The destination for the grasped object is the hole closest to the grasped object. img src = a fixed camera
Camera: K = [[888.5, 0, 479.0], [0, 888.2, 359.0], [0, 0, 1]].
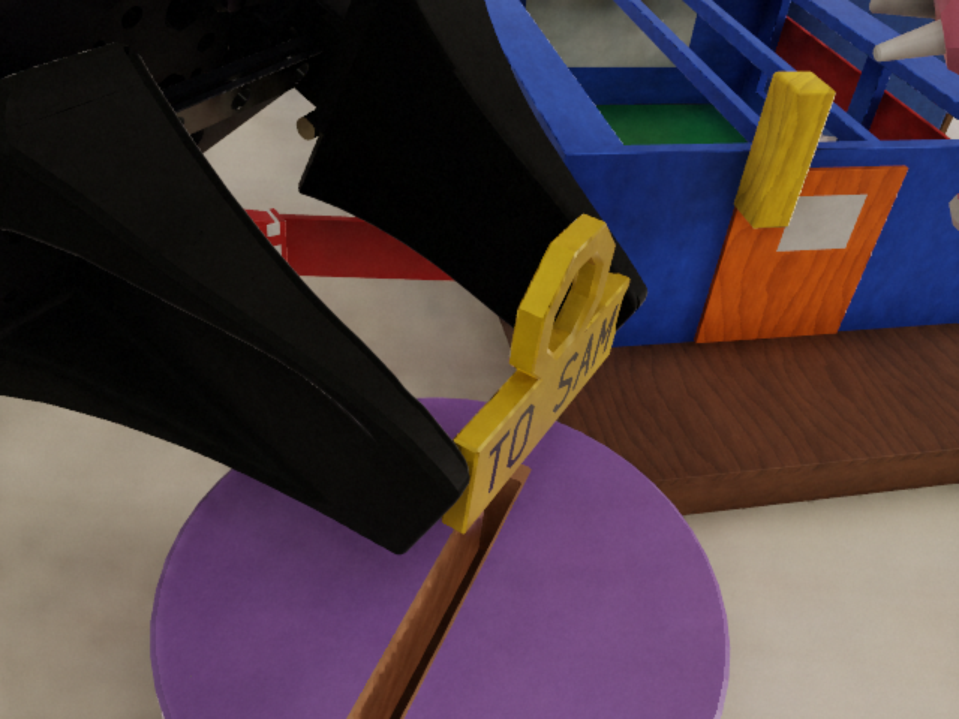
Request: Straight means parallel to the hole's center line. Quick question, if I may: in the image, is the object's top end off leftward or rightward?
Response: It is off 2° rightward.
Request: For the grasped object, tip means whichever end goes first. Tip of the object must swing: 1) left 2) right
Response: 2
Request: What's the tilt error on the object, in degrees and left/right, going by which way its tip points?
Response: 2° left
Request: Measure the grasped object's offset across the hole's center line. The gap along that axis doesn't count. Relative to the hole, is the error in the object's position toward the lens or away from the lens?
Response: Away from the lens
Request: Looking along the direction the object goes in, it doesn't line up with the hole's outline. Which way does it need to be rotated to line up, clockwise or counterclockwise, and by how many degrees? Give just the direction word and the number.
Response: counterclockwise 8
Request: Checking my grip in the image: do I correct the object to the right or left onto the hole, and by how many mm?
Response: Left, 10.2 mm
